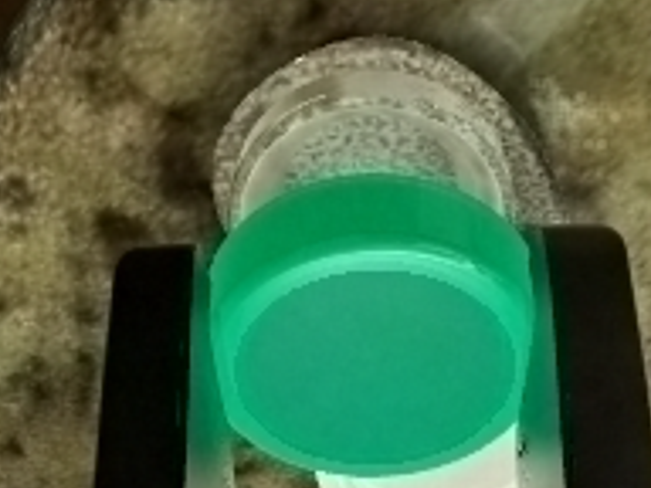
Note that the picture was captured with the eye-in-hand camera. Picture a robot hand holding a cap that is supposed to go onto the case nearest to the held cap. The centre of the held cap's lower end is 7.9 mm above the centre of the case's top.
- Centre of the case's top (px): (372, 224)
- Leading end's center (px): (373, 309)
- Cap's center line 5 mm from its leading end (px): (374, 347)
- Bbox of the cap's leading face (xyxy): [204, 171, 541, 419]
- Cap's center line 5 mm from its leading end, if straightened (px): (373, 345)
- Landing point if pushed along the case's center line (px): (372, 258)
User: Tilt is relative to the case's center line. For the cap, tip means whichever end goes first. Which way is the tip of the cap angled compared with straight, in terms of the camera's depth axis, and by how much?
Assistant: Toward the camera, 4°
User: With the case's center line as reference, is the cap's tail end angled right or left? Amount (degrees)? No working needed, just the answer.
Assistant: Right, 1°
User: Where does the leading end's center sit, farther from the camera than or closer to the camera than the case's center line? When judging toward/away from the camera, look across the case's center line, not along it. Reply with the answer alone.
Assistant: Farther
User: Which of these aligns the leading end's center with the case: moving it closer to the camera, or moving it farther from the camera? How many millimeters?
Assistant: Closer, 4.1 mm
